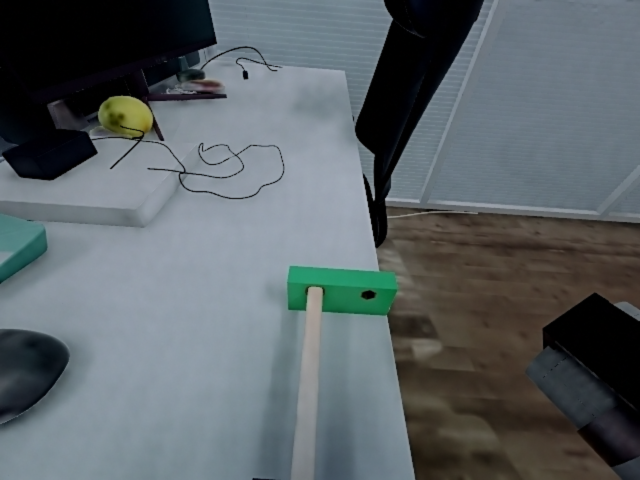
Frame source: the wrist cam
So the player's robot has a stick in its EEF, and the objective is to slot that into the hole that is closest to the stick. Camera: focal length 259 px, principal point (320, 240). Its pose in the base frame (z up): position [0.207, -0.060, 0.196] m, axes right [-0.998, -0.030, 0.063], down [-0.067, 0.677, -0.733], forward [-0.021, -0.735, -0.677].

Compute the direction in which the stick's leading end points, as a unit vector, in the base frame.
[-0.01, -1.00, 0.01]

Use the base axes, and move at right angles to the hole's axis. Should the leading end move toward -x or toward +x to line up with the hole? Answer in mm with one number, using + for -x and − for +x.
-0.1

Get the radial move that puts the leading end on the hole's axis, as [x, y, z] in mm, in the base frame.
[0.1, 0.0, -2.4]

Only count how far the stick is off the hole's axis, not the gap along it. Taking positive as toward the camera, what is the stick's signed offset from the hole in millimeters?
+2.4 mm

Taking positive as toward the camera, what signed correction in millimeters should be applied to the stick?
-2.4 mm

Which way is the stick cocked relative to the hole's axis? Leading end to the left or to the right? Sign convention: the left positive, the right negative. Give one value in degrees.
-0.8

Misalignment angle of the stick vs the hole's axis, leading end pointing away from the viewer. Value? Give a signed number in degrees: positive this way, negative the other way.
-0.5

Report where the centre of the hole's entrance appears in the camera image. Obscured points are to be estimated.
(315, 291)

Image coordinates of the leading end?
(315, 290)

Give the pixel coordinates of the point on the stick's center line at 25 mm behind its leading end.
(313, 315)

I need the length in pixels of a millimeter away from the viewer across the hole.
0.7

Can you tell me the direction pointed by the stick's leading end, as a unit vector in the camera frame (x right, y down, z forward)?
[0.04, -0.68, 0.73]

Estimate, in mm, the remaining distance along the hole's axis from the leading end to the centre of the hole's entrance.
0.8 mm

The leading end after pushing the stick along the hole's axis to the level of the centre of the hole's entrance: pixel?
(315, 290)

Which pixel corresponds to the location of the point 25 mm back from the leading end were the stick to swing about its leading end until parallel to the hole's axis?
(314, 315)
